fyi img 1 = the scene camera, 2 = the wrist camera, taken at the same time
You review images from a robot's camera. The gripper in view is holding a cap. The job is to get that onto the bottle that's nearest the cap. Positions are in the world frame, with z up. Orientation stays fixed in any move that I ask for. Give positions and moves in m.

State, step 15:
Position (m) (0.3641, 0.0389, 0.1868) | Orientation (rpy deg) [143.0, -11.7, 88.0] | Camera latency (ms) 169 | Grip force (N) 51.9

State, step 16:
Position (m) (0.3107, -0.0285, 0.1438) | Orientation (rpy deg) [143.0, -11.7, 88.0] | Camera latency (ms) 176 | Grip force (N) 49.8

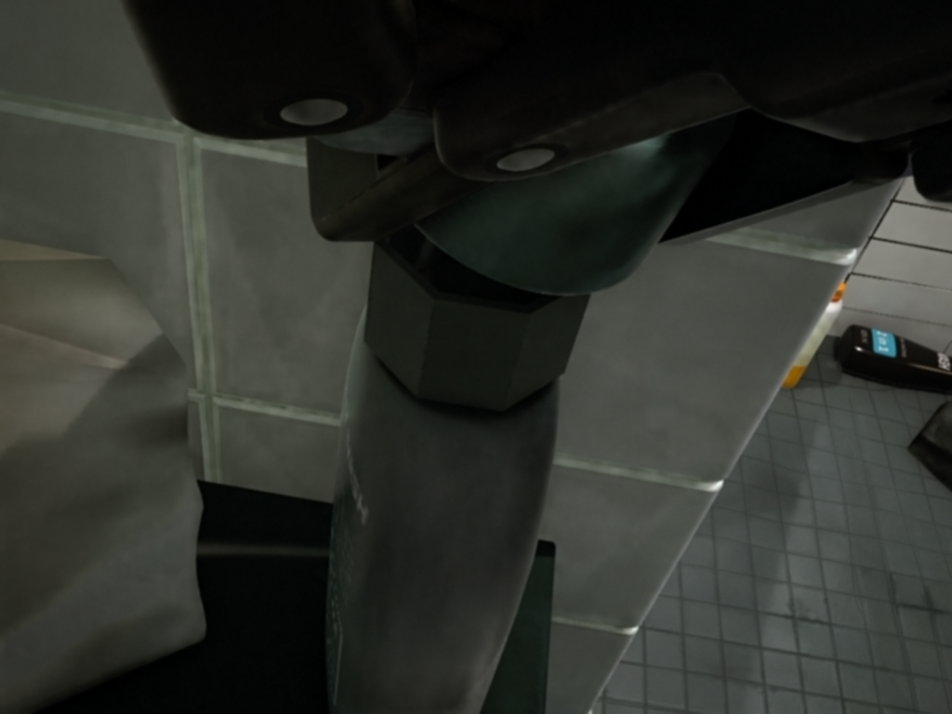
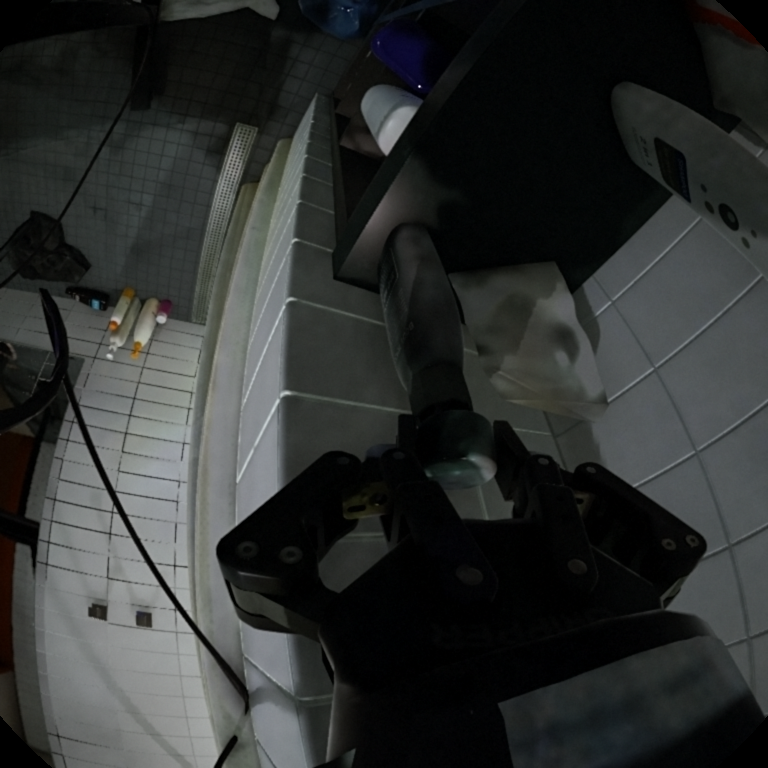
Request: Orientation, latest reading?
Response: [143.0, -11.7, 88.0]
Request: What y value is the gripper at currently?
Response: -0.0285
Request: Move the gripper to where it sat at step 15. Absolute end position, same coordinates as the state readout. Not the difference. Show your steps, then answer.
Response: Now at (0.3107, -0.0285, 0.1438)
Move by (0.0534, 0.0674, 0.0430)
x: 0.3107 + 0.0534 = 0.3641
y: -0.0285 + 0.0674 = 0.0389
z: 0.1438 + 0.0430 = 0.1868
Answer: (0.3641, 0.0389, 0.1868)
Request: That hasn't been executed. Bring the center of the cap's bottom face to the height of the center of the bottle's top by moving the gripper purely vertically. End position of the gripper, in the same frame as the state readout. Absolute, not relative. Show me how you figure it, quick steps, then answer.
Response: Now at (0.3107, -0.0285, 0.1438)
Move by (0.0000, 0.0000, -0.0112)
x: 0.3107 + 0.0000 = 0.3107
y: -0.0285 + 0.0000 = -0.0285
z: 0.1438 - 0.0112 = 0.1326
Answer: (0.3107, -0.0285, 0.1326)
